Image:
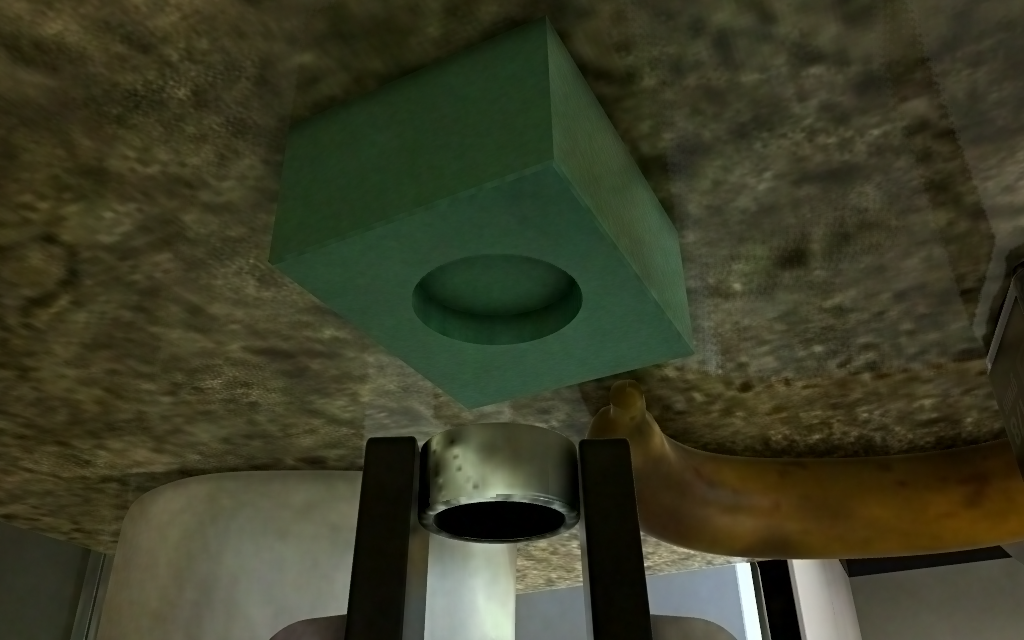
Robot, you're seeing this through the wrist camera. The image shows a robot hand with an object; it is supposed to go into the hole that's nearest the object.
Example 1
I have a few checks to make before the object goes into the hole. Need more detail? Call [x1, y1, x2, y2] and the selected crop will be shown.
[300, 90, 750, 540]
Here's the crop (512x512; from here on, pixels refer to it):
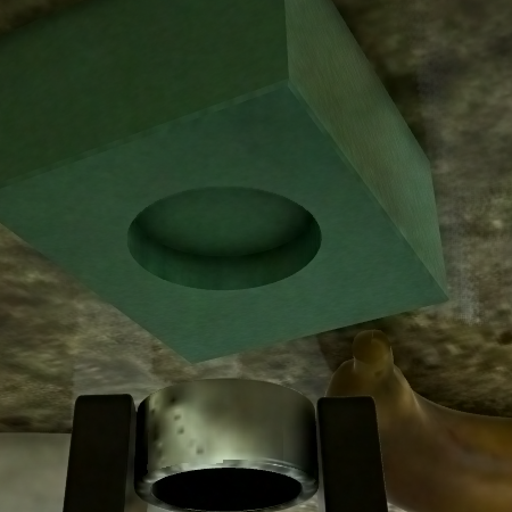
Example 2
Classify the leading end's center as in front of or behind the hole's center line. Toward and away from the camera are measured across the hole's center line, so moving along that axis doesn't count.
In front
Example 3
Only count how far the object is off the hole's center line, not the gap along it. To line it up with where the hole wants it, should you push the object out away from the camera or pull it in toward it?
Push out
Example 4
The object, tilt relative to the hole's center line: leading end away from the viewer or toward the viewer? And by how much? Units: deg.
1° toward
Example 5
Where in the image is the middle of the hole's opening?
[224, 242]
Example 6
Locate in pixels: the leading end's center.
[226, 411]
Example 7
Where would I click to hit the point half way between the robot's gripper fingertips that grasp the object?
[227, 427]
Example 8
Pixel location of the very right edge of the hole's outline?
[321, 241]
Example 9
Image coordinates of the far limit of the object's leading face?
[226, 442]
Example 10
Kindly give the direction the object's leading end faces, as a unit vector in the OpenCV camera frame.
[-0.01, -0.87, 0.50]
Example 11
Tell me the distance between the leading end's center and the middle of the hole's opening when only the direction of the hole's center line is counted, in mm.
29.7
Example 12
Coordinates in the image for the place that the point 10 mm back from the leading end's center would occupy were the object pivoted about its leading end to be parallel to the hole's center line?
[226, 484]
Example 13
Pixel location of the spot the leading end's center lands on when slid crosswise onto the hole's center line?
[226, 424]
